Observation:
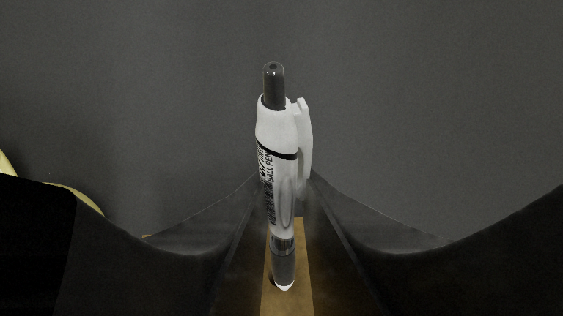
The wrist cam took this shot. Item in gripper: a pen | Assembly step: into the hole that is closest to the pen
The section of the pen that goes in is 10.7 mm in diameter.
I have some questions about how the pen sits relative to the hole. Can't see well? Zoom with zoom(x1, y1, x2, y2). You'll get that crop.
zoom(220, 216, 320, 316)
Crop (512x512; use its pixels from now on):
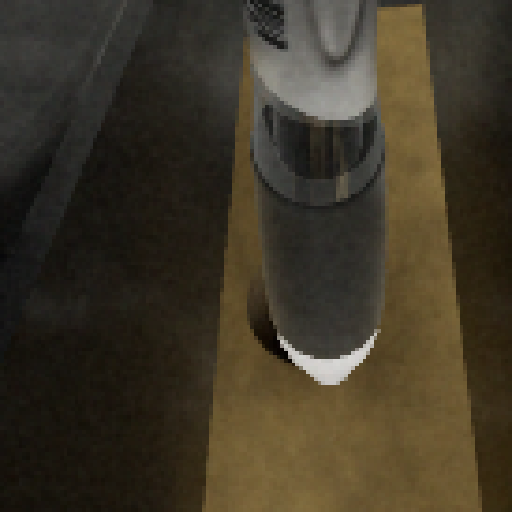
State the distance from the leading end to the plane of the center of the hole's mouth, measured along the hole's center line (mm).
0.1 mm
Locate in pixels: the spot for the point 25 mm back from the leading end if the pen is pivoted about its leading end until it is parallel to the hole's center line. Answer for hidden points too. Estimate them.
(318, 275)
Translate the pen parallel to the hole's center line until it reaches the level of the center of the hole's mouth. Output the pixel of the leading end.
(329, 366)
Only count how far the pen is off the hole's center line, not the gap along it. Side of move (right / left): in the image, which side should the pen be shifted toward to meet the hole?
Left
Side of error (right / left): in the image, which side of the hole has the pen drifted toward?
Right
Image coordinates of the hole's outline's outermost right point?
(372, 293)
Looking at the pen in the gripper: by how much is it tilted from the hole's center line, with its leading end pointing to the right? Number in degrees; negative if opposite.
-1.2
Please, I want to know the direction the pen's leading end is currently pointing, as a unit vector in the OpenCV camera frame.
[0.02, 0.61, 0.79]
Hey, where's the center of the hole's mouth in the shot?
(309, 302)
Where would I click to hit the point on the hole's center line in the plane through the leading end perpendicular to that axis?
(309, 301)
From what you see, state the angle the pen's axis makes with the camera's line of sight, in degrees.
17.4°
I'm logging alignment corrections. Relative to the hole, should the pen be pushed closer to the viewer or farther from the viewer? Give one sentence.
It should be pushed farther from the viewer.
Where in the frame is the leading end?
(329, 365)
